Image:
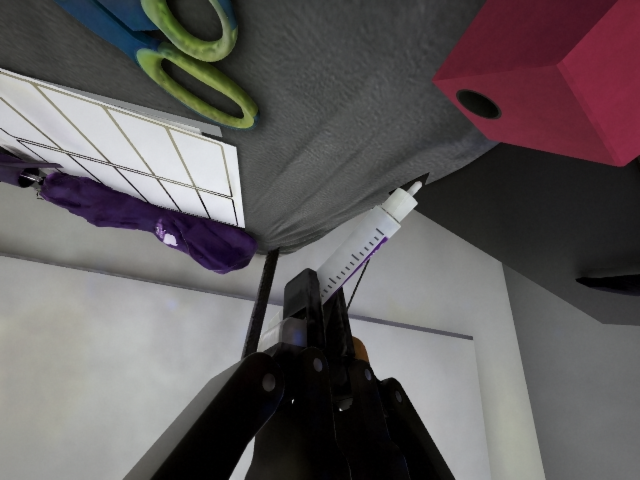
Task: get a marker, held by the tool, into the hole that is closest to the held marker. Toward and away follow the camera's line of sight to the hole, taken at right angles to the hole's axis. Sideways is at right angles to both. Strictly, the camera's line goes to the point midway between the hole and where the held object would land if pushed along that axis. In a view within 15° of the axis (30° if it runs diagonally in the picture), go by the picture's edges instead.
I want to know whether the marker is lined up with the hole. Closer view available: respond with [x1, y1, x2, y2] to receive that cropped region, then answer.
[320, 20, 540, 240]
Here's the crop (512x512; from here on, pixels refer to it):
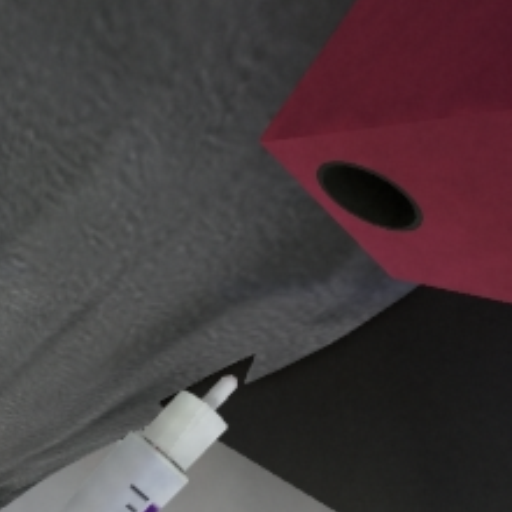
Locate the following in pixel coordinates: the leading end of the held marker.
(234, 377)
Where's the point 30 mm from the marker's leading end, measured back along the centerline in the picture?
(123, 493)
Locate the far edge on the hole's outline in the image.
(354, 213)
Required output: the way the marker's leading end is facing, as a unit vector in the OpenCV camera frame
[0.64, -0.73, -0.25]
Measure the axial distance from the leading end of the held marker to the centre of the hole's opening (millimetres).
31.6 mm
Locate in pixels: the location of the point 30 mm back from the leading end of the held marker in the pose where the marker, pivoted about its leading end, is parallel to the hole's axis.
(133, 494)
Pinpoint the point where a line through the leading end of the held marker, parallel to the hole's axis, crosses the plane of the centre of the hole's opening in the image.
(382, 205)
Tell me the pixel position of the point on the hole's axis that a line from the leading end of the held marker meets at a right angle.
(222, 369)
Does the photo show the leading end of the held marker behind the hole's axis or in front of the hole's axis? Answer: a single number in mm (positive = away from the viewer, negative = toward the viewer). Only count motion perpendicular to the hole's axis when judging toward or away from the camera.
-0.3
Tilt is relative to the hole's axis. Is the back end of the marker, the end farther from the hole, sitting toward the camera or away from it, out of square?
Toward the camera
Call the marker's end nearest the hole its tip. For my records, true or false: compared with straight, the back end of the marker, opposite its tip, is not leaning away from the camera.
True
